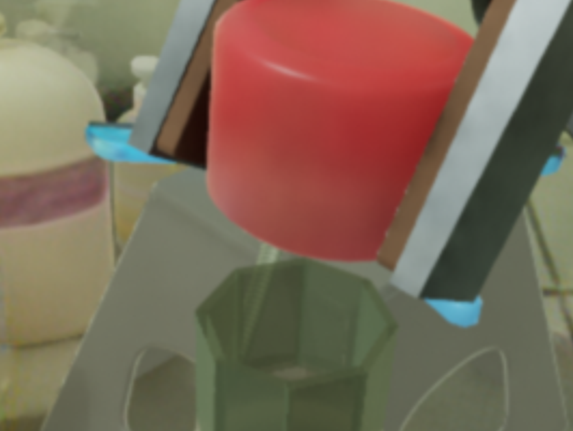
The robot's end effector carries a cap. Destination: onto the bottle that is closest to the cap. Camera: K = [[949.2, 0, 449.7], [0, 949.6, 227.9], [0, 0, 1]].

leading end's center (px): [334, 201]
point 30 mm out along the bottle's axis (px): [315, 113]
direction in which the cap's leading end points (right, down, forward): [-0.17, 0.85, 0.50]
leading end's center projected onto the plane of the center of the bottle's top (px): [324, 292]
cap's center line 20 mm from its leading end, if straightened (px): [349, 56]
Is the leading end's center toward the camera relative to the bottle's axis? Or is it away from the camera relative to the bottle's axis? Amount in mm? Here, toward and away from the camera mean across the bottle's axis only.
away, 5.5 mm
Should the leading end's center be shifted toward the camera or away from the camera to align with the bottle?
toward
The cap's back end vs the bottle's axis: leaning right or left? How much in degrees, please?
right, 1°
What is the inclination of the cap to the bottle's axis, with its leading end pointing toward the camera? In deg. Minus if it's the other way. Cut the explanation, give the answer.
+4
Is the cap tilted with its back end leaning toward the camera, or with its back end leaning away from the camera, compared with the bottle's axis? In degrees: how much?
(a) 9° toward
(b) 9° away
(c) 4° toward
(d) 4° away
d
